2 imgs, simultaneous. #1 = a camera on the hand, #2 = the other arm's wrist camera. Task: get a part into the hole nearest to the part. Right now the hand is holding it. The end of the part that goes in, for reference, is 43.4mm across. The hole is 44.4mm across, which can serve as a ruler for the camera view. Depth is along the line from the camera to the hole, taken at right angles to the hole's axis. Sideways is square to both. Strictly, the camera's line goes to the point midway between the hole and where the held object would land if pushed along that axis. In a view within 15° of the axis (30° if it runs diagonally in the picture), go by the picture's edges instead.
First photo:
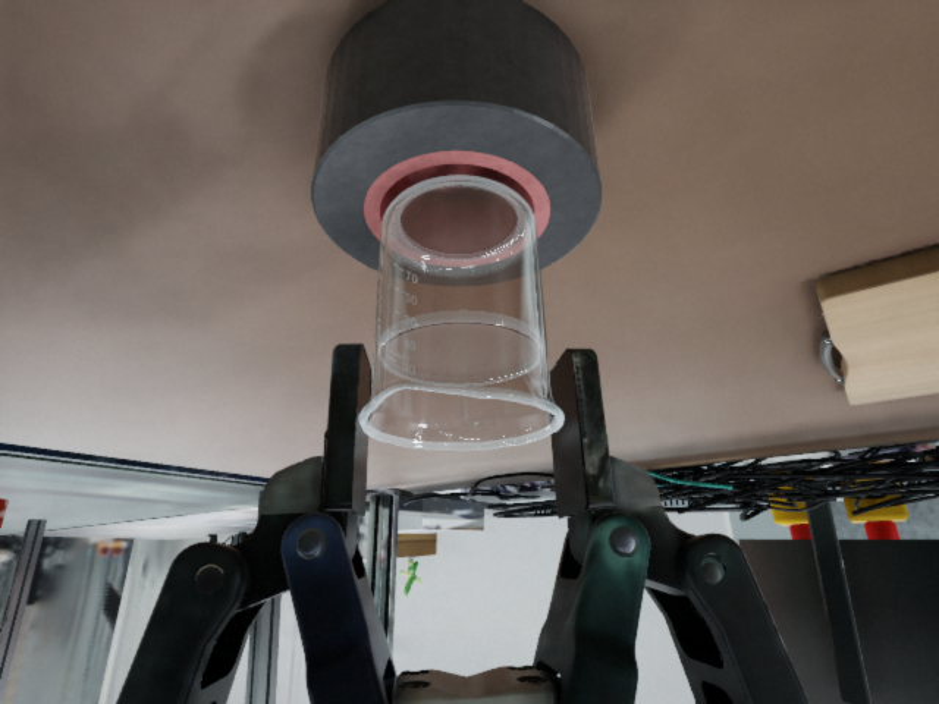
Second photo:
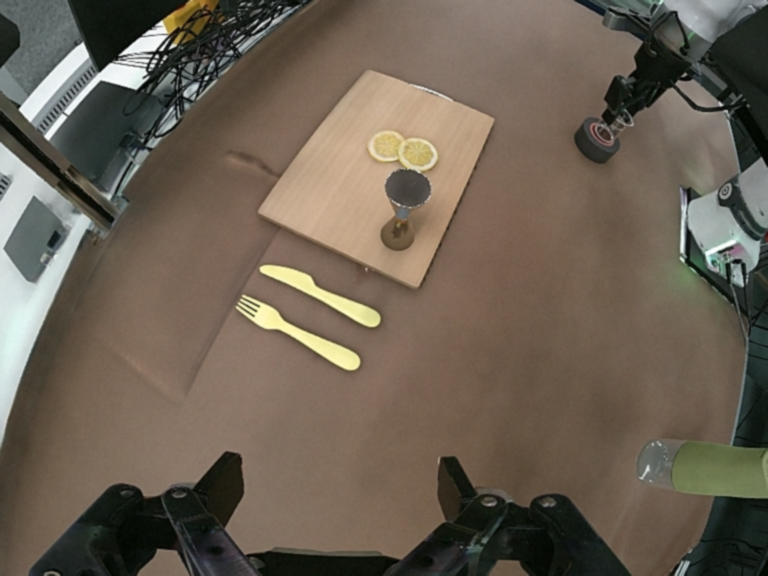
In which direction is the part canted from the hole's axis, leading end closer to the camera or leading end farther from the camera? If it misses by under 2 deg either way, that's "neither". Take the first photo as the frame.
neither
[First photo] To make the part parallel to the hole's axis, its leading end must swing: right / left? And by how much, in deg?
0 deg
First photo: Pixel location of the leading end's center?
[459, 220]
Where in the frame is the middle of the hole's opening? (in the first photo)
[457, 218]
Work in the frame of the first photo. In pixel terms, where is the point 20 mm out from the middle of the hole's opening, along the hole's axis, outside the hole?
[457, 278]
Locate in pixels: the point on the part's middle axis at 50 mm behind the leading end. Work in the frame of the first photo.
[460, 387]
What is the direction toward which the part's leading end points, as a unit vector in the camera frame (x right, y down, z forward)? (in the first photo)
[-0.02, -0.92, 0.40]
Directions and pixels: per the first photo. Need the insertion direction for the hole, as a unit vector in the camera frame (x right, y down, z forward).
[-0.01, -0.93, 0.38]
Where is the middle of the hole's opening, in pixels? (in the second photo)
[602, 134]
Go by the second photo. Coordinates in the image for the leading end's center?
[603, 134]
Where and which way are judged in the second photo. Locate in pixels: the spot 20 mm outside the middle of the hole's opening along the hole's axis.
[607, 127]
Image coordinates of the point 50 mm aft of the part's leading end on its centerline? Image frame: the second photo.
[618, 117]
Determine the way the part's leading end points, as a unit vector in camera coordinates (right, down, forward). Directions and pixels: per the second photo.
[-0.06, 0.26, 0.96]
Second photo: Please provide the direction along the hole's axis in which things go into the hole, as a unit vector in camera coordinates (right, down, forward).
[-0.06, 0.28, 0.96]
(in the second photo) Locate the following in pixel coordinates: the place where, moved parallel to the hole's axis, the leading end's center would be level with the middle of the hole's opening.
[602, 134]
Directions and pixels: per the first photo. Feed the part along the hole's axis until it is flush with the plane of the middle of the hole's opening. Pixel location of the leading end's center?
[459, 214]
